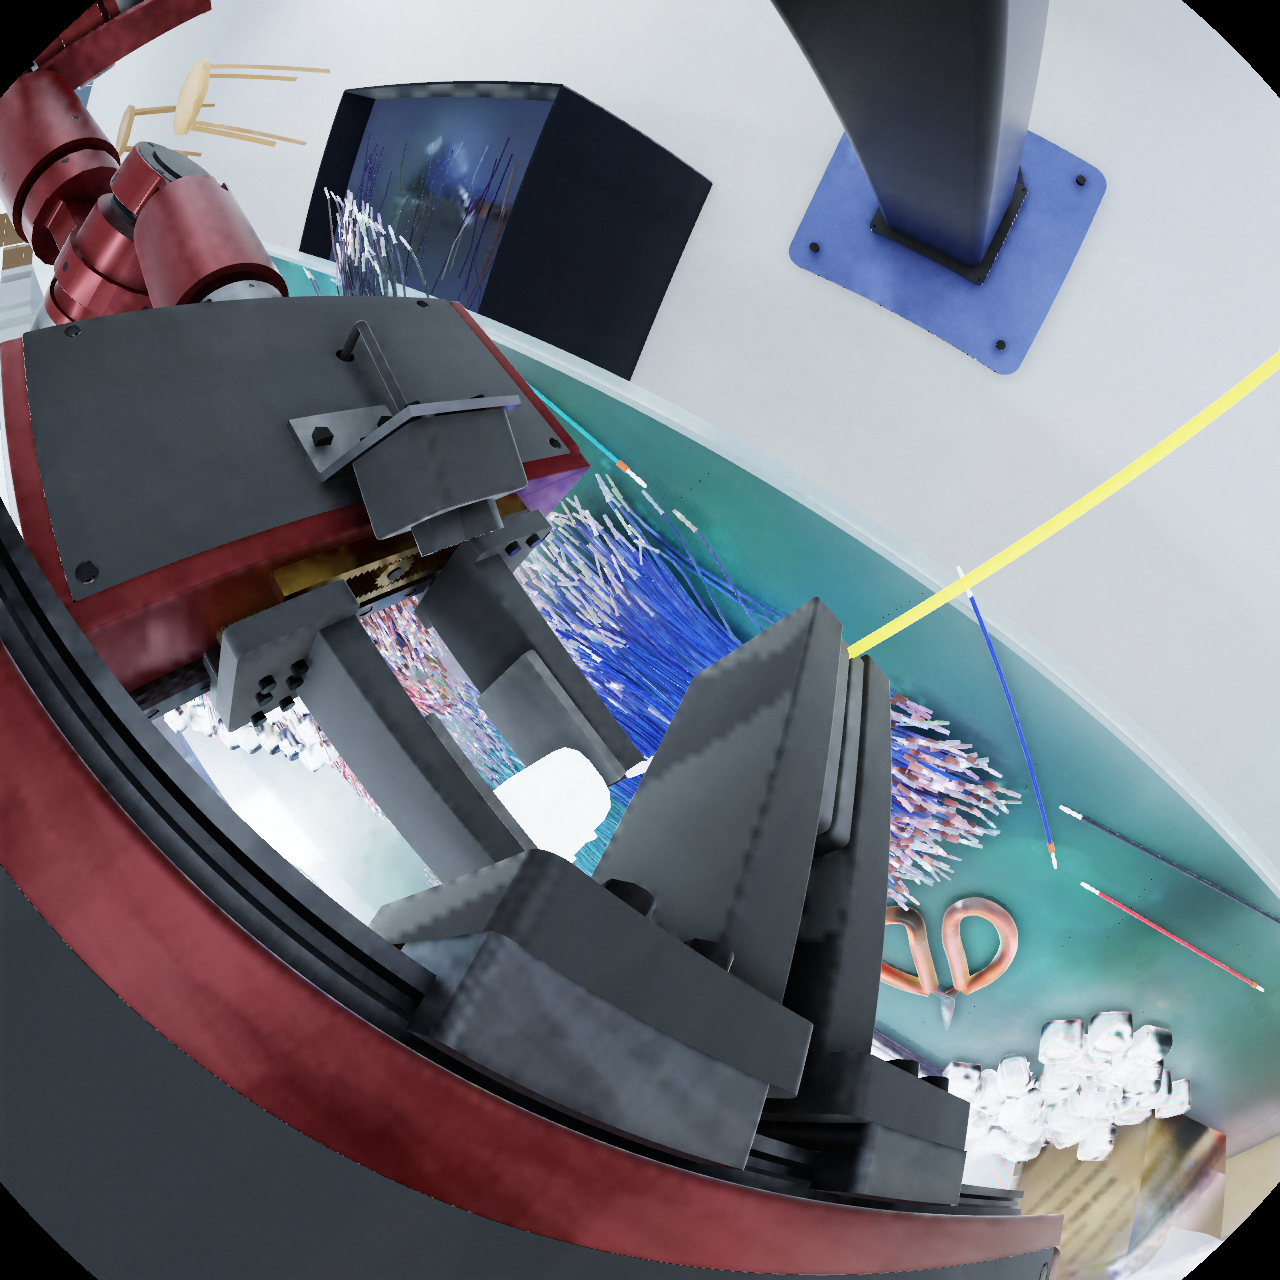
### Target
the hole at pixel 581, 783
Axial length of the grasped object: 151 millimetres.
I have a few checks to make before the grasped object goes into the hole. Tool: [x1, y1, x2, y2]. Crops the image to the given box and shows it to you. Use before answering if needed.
[550, 740, 670, 860]
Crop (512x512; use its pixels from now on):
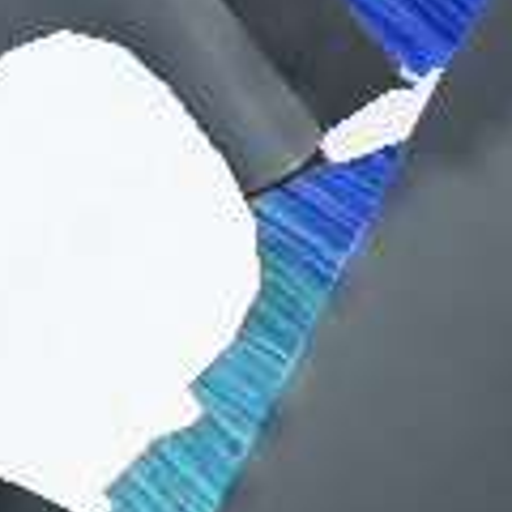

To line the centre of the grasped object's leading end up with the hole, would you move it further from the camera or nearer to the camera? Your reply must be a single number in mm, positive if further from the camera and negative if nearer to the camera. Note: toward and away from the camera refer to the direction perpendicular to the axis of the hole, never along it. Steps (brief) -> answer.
Leading end at (334, 147), hole at (135, 187)
Gap along the axis ≈ 12.7 mm
Pushed straight in, it lands at (185, 219)
Its miss has a component of 29.9 px further from the camera
Scale that way ≈ 14.45 px/mm
Offset = 29.9 / 14.45 = 2.1 mm
So: -2.1

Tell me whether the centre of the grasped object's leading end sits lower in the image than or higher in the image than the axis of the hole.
lower

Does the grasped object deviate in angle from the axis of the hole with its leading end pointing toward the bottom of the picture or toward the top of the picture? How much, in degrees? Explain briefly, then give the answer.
Leading end at (334, 147)
10 mm back along its center line: (464, 80)
If it were straight, that would be at (467, 81)
The difference has a component of 2.3 px toward the top of the picture
At about 21.24 px/mm, that's 2.3 / 21.24 = 0.1 mm
Its tail end leans asin(0.1 / 10) = 1° that way, so its leading end points toward the bottom of the picture
So: 1° down
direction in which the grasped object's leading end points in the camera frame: [-0.62, 0.47, 0.63]
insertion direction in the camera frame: [-0.63, 0.47, 0.62]
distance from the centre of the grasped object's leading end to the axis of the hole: 3.4 mm
